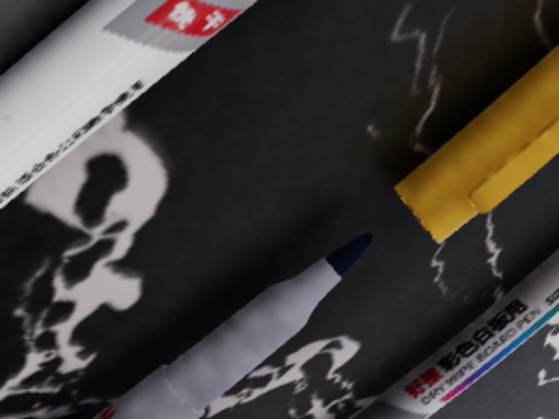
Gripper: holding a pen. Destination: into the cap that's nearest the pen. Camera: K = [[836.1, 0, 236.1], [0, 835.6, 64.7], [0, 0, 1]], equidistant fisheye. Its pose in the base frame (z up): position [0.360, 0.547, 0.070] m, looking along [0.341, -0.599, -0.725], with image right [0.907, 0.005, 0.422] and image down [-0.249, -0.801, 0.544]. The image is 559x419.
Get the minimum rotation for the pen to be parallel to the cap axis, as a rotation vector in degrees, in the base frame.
[1, -2, 0]
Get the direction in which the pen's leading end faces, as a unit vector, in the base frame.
[0.85, 0.52, -0.04]
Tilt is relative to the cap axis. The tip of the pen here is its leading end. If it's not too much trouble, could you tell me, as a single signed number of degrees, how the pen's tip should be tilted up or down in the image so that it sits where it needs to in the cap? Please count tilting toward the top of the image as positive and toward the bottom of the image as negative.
-2.5°
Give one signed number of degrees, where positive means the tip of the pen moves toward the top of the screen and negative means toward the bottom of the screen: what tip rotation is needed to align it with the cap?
-2.5
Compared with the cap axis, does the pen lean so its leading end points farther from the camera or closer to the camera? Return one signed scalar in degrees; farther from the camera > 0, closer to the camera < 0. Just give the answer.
1.1
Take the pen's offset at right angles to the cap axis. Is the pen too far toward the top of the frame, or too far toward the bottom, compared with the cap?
Too far toward the top
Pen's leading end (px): (372, 234)
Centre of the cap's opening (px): (416, 216)
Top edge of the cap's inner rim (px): (396, 191)
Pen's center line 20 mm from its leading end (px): (268, 321)
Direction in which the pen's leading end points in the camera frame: [0.76, -0.65, 0.01]
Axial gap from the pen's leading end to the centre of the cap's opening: 0.0068 m
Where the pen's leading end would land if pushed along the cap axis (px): (407, 205)
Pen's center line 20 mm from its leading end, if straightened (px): (265, 316)
